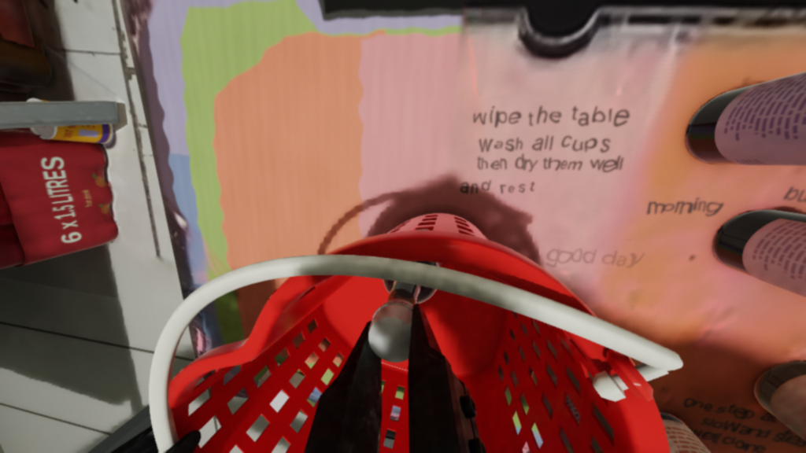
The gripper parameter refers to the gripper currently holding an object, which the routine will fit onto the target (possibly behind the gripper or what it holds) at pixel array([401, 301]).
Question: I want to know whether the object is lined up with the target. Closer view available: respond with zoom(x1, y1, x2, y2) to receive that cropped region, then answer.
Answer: zoom(350, 280, 450, 380)
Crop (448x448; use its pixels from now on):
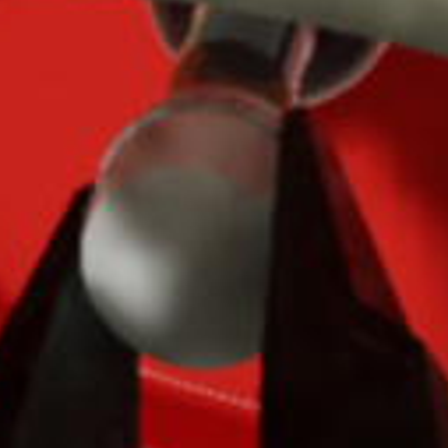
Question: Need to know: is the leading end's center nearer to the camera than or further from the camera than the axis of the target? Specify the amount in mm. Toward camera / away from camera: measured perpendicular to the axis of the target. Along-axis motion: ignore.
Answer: 2.2 mm further
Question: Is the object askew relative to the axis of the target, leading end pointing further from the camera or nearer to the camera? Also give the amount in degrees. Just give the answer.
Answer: 5° further
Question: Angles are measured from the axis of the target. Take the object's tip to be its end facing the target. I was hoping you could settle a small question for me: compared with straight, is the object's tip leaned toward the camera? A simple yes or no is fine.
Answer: No
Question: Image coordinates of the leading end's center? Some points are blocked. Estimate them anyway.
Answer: (219,178)
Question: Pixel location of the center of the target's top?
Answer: (229,97)
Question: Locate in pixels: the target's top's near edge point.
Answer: (247,43)
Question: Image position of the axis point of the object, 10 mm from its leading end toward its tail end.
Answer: (200,236)
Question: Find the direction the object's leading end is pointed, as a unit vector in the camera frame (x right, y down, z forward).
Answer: [0.17, -0.17, 0.97]
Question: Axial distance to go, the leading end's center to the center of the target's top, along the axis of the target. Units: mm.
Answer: 10.9 mm
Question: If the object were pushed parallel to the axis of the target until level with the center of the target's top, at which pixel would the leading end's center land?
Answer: (239,118)
